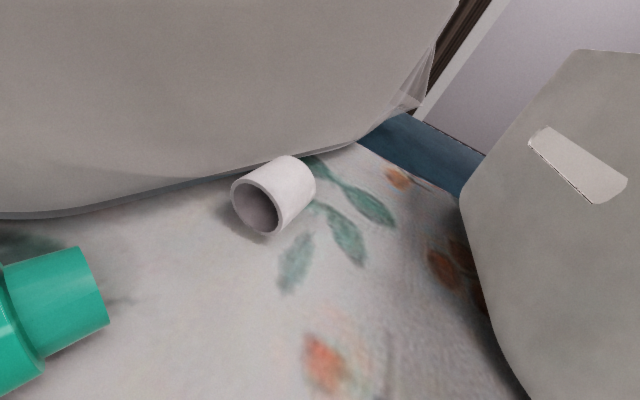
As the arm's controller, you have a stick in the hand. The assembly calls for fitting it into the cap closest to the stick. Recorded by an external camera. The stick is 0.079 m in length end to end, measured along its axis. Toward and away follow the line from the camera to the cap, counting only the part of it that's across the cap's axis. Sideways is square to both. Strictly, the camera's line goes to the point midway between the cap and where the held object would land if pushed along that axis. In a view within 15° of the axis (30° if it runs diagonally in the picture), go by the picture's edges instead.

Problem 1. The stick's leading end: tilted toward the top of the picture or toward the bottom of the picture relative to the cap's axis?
Down
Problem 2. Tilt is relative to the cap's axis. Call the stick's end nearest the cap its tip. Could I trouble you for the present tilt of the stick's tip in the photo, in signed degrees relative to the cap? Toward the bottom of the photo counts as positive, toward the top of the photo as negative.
+15°
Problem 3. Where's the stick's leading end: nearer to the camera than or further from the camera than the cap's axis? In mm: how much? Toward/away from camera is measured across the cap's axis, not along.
Further, 6 mm
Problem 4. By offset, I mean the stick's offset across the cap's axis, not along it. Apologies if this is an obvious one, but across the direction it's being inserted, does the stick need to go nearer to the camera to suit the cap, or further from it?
nearer
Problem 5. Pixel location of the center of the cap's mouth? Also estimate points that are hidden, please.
[255, 209]
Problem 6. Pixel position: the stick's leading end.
[94, 284]
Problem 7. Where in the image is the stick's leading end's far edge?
[92, 287]
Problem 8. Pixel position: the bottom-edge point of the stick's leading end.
[111, 323]
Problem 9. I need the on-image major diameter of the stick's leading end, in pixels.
84 px
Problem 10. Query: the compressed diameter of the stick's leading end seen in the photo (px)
6 px
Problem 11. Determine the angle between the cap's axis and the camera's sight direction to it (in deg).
56°
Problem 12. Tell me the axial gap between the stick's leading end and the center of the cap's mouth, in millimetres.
43 mm
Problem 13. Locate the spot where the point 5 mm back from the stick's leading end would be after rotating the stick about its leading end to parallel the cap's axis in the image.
[65, 302]
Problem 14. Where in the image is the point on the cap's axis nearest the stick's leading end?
[121, 308]
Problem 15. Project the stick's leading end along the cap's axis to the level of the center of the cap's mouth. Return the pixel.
[234, 197]
